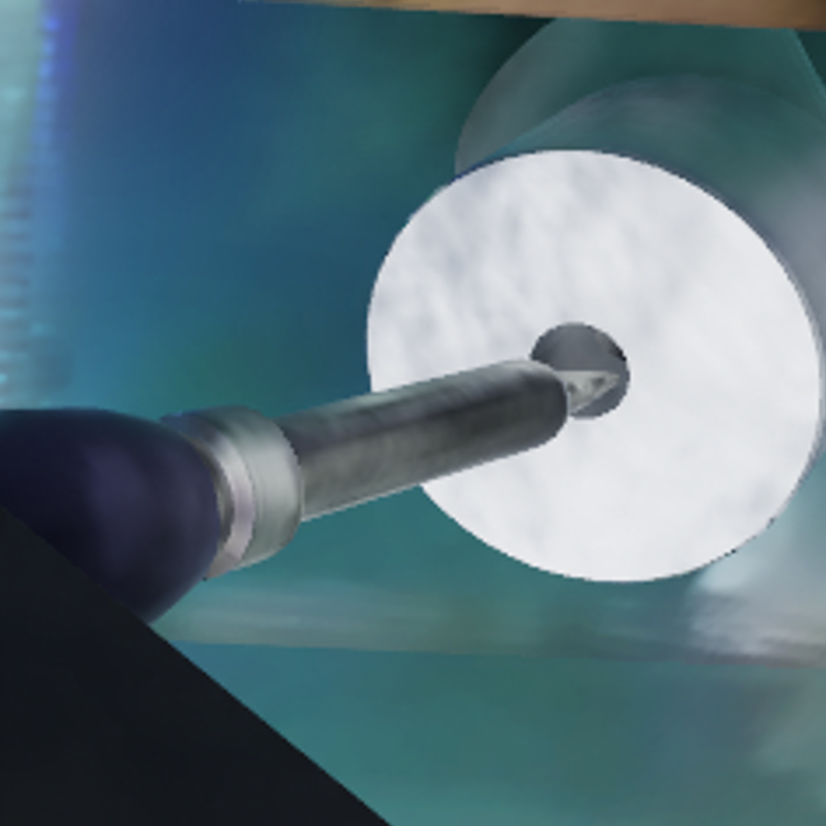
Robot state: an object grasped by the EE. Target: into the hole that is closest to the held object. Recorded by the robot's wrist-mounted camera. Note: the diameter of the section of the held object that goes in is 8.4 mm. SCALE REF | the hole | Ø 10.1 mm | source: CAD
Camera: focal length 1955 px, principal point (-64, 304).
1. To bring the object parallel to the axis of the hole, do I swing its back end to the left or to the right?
Right
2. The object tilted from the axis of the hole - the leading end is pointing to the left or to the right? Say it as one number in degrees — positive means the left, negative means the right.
-12
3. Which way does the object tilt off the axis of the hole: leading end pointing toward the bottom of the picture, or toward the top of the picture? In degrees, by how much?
7 deg down
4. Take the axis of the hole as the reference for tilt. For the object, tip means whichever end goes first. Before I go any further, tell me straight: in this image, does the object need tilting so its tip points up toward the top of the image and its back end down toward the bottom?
Yes
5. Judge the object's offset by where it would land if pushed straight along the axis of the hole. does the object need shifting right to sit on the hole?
no
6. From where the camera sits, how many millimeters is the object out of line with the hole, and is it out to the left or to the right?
4.0 mm, to the right
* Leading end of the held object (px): (615, 378)
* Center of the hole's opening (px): (578, 371)
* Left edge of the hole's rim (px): (528, 360)
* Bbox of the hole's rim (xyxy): [529, 322, 629, 419]
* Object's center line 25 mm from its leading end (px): (477, 416)
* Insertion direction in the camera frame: [0.58, -0.28, 0.77]
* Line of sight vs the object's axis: 29 deg
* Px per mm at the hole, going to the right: 10.2
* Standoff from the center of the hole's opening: 1.5 mm
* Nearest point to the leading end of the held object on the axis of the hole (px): (573, 375)
